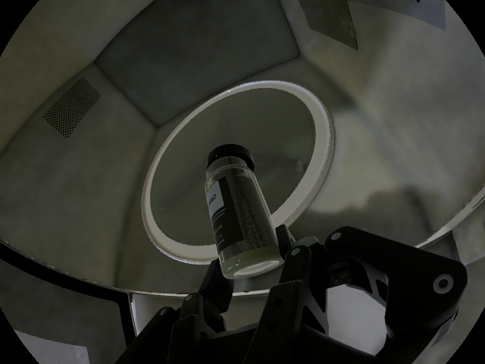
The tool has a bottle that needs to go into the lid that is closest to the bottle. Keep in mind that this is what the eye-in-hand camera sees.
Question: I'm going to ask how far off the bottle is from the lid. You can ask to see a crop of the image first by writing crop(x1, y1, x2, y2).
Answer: crop(130, 110, 330, 310)
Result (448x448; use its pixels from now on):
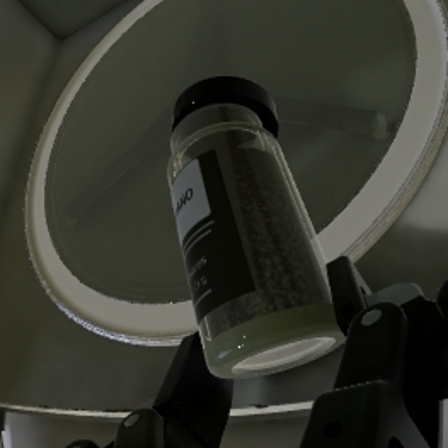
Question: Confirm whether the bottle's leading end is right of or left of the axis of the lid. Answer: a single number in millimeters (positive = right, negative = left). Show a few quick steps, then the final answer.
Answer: Leading end at [217, 138], lid at [225, 134]
Gap along the axis ≈ 5.7 mm
Pushed straight in, it lands at [216, 128]
Its miss has a component of 8.4 px left
Scale that way ≈ 2.42 px/mm
Offset = 8.4 / 2.42 = 3.5 mm
Final answer: -3.5
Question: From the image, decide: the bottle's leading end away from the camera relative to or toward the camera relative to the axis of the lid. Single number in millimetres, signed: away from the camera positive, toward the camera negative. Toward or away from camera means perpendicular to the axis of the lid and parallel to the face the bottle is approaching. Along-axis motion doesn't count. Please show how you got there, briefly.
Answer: Leading end at [217, 138], lid at [225, 134]
Gap along the axis ≈ 5.7 mm
Pushed straight in, it lands at [216, 128]
Its miss has a component of 5.7 px toward the camera
Scale that way ≈ 1.65 px/mm
Offset = 5.7 / 1.65 = 3.5 mm
Final answer: -3.5
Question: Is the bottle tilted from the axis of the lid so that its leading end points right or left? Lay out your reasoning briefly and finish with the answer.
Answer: Leading end at [217, 138]
50 mm back along its center line: [248, 245]
If it were straight, that would be at [220, 251]
The difference has a component of 28.5 px right
At about 3.03 px/mm, that's 28.5 / 3.03 = 9.4 mm
Its tail end leans asin(9.4 / 50) = 11° that way, so its leading end points left
Final answer: left
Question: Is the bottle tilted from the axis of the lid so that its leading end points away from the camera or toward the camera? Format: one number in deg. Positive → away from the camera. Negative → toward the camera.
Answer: 2
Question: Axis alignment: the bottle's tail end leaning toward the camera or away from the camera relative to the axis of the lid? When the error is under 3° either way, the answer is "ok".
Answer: ok
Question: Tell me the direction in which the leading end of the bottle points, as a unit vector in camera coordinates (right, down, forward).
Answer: [-0.26, -0.73, 0.63]
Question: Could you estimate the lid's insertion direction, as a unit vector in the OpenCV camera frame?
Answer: [-0.07, -0.78, 0.62]
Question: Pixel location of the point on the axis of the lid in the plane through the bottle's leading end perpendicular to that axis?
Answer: [225, 144]
